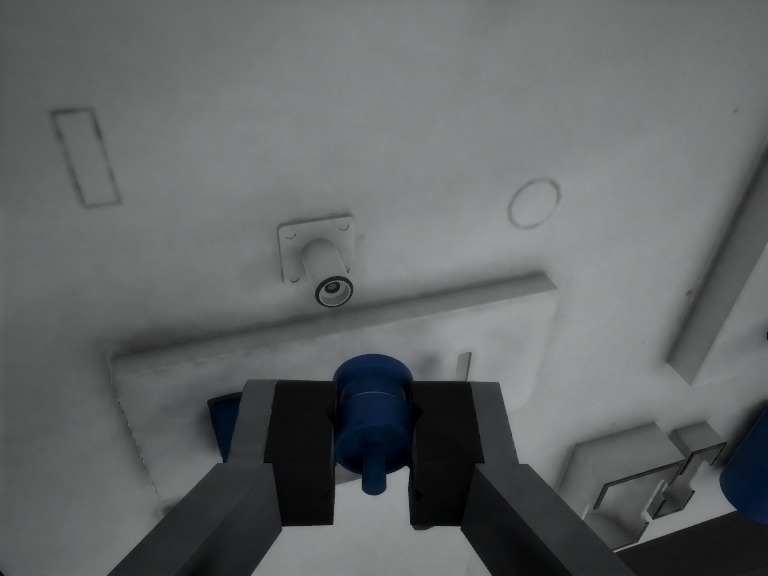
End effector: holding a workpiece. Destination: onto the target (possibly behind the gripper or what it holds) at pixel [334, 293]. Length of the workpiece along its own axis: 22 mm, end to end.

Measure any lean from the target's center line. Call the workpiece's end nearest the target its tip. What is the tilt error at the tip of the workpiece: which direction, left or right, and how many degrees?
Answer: Right, 15°
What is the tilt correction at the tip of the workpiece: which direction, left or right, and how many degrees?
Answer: Left, 15°
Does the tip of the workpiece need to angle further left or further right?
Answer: Further left
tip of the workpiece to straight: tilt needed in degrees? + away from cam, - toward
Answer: -9°
